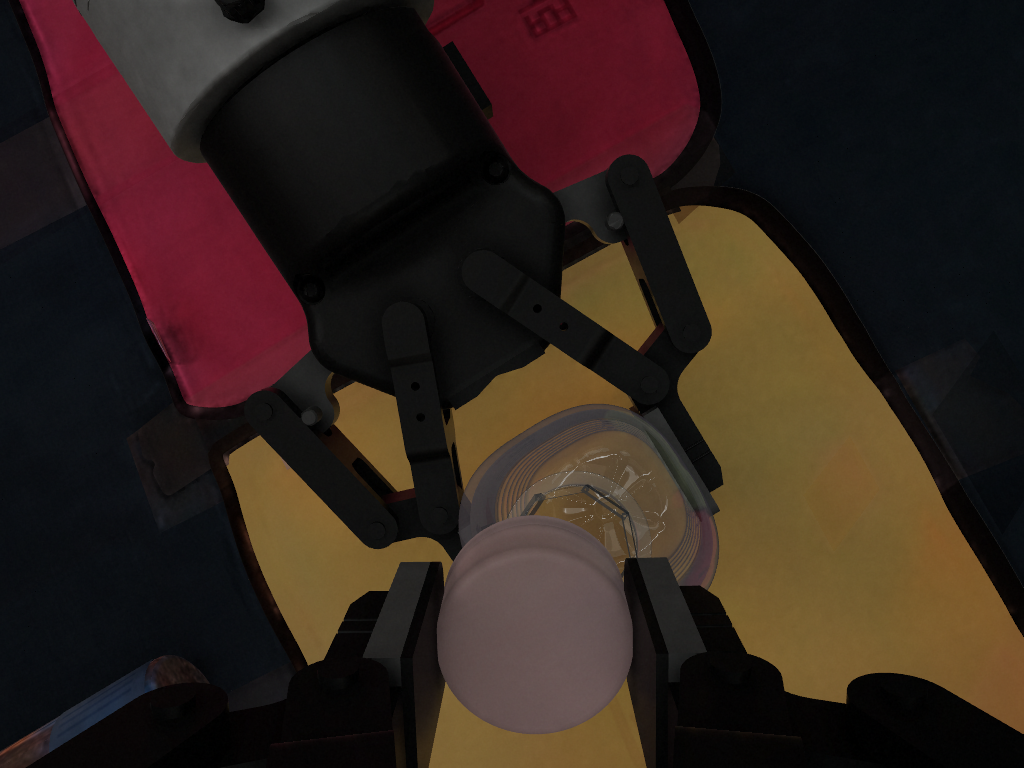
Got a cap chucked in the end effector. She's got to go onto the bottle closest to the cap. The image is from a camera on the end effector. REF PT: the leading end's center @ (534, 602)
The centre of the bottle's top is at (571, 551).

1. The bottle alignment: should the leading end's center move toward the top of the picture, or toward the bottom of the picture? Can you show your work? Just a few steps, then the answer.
Leading end at (534, 602), bottle at (571, 551)
Gap along the axis ≈ 19.9 mm
Pushed straight on, it lands at (545, 588)
Its miss has a component of 37.3 px toward the bottom of the picture
Scale that way ≈ 5.15 px/mm
Offset = 37.3 / 5.15 = 7.2 mm
So: Up

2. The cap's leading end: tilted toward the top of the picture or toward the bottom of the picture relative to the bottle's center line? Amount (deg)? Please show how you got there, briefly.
Leading end at (534, 602)
10 mm back along its center line: (534, 626)
If it were straight, that would be at (527, 610)
The difference has a component of 17.1 px toward the bottom of the picture
At about 6.18 px/mm, that's 17.1 / 6.18 = 2.8 mm
Its back end leans asin(2.8 / 10) = 16° that way, so its leading end points toward the top of the picture
So: 16 degrees up

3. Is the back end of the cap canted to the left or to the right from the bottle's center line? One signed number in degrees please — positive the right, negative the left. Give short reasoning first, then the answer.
Leading end at (534, 602)
10 mm back along its center line: (534, 626)
If it were straight, that would be at (527, 610)
The difference has a component of 7.0 px to the right
At about 6.02 px/mm, that's 7.0 / 6.02 = 1.2 mm
Its back end leans asin(1.2 / 10) = 7° that way, so its leading end points to the left
So: 7

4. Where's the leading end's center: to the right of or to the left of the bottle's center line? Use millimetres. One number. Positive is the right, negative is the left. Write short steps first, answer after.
Leading end at (534, 602), bottle at (571, 551)
Gap along the axis ≈ 19.9 mm
Pushed straight on, it lands at (545, 588)
Its miss has a component of 25.8 px to the left
Scale that way ≈ 5.06 px/mm
Offset = 25.8 / 5.06 = 5.1 mm
So: -5.1

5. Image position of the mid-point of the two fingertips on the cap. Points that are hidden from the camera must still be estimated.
(534, 629)

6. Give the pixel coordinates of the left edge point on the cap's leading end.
(443, 604)

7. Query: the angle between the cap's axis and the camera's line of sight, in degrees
24

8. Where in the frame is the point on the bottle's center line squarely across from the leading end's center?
(562, 560)

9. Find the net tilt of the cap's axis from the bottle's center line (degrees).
17
